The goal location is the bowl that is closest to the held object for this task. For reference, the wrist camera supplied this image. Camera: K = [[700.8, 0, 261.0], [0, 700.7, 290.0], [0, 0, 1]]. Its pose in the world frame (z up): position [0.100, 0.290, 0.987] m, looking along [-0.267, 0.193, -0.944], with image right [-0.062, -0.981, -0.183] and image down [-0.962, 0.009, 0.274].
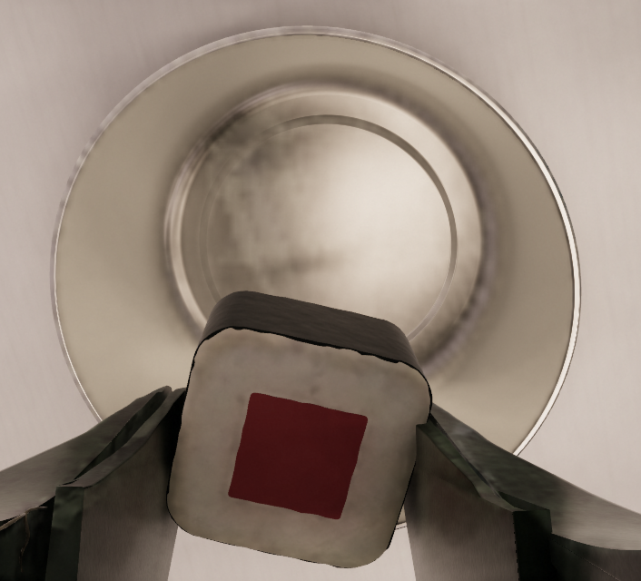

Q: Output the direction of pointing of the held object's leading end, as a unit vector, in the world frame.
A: [-0.01, 0.14, -0.99]

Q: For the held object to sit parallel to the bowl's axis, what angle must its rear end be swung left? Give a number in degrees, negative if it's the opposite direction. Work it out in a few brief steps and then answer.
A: Leading end at (295,396)
20 mm back along its center line: (295,441)
If it were straight, that would be at (279,442)
The difference has a component of 13.8 px right
At about 5.5 px/mm, that's 13.8 / 5.5 = 2.5 mm
Its rear end leans asin(2.5 / 20) = 7° that way, so its leading end points left
Answer: 7

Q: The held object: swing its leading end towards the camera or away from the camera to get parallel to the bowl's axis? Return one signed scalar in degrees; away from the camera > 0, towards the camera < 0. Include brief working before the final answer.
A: Leading end at (295,396)
20 mm back along its center line: (295,441)
If it were straight, that would be at (279,442)
The difference has a component of 6.0 px towards the camera
At about 4.85 px/mm, that's 6.0 / 4.85 = 1.2 mm
Its rear end leans asin(1.2 / 20) = 3° that way, so its leading end points away from the camera
Answer: -3

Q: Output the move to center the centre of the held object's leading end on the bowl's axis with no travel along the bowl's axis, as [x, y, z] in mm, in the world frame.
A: [16.7, -0.1, 0.0]

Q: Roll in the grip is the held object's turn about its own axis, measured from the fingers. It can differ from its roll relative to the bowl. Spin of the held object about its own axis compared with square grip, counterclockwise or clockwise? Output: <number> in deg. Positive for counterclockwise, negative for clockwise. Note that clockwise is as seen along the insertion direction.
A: -13

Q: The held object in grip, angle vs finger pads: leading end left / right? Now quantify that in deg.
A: Left, 1 degree

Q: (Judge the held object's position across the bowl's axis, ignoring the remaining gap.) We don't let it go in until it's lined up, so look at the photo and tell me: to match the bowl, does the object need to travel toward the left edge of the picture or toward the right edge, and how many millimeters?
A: Toward the left edge, 6.2 mm

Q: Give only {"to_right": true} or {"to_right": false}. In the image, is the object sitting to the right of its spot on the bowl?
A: {"to_right": true}

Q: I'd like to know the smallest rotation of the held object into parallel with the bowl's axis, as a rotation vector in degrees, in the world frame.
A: [-8, -1, 0]

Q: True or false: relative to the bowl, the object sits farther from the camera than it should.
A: True

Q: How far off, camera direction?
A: 15.5 mm too far from the camera.

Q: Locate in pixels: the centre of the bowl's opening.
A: (297,309)

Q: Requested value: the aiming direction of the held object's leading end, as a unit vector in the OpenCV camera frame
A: [0.05, -0.26, 0.96]

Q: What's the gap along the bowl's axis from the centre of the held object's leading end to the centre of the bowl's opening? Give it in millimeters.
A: 8.4 mm

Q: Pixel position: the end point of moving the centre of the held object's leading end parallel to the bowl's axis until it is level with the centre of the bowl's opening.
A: (300,381)
